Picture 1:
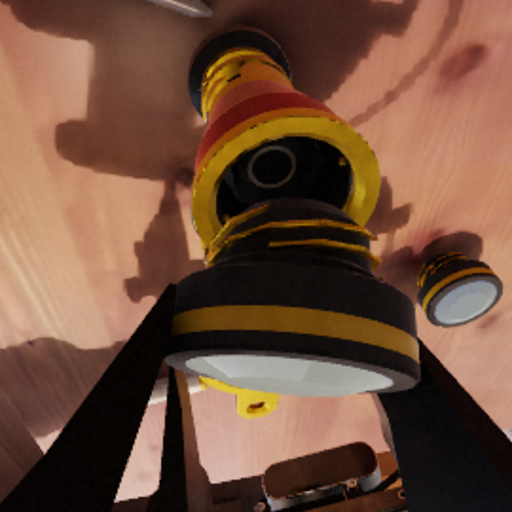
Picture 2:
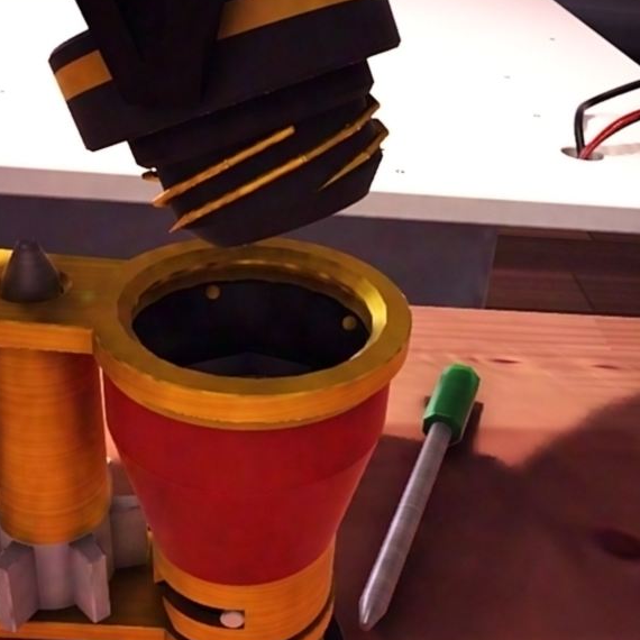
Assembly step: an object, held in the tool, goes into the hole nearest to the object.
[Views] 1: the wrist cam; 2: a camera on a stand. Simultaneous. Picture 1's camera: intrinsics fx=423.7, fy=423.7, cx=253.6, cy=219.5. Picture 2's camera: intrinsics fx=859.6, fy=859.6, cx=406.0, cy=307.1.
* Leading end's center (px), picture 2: [292, 217]

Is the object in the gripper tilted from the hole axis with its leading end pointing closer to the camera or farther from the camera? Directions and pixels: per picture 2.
Closer

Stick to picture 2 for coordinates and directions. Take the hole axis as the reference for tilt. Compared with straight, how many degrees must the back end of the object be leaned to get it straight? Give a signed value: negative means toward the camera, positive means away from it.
-16.1°
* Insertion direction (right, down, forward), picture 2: [-0.11, 0.86, 0.49]
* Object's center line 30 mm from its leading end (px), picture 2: [224, 36]

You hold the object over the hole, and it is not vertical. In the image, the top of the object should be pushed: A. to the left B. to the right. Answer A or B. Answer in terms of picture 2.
B

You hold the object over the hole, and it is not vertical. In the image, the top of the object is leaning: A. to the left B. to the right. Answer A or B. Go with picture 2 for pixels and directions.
A
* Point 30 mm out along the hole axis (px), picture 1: [319, 283]

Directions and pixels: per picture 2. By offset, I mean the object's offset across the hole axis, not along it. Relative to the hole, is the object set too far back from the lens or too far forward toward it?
Too far back from the lens, 2.2 mm.

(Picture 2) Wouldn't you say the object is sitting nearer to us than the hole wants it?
No
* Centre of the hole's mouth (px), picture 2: [255, 303]
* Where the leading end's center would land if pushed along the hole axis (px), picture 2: [288, 298]
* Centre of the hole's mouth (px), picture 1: [288, 205]

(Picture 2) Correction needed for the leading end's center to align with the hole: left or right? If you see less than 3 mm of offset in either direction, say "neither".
Left

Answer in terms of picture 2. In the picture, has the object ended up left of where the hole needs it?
No
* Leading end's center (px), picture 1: [295, 225]
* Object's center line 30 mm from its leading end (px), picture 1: [288, 351]
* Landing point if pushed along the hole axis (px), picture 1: [281, 189]

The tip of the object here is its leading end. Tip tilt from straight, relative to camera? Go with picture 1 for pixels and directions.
17.8° toward the camera.

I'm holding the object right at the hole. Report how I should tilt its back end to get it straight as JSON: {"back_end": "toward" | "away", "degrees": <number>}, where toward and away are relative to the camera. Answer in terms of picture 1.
{"back_end": "toward", "degrees": 17.8}
